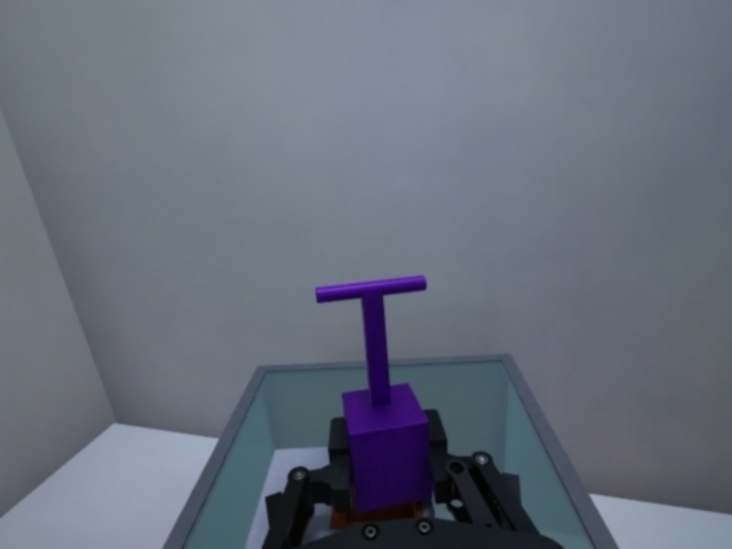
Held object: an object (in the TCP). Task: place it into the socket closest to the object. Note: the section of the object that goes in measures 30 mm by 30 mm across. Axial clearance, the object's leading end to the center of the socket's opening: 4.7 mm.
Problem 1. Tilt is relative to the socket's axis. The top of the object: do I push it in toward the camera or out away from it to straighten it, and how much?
In toward the camera, 7 degrees
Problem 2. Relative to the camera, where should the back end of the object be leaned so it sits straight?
Toward the camera
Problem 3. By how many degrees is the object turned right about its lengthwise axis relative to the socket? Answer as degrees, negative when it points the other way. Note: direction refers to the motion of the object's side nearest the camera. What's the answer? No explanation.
10
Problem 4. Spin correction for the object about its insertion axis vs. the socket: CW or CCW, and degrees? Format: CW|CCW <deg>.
CW 10
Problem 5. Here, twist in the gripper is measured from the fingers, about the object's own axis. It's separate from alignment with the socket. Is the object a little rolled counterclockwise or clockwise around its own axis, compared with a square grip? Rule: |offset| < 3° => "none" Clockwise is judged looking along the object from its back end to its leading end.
Counterclockwise
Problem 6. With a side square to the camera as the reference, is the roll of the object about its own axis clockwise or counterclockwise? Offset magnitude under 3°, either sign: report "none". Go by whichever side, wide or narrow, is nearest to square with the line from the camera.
Counterclockwise
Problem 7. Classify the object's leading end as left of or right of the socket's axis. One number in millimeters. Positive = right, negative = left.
5
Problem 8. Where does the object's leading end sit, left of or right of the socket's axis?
Right
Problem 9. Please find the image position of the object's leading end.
(387, 478)
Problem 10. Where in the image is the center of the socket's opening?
(376, 487)
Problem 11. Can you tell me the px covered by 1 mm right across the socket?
2.4
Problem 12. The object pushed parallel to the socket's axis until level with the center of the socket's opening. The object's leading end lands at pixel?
(388, 486)
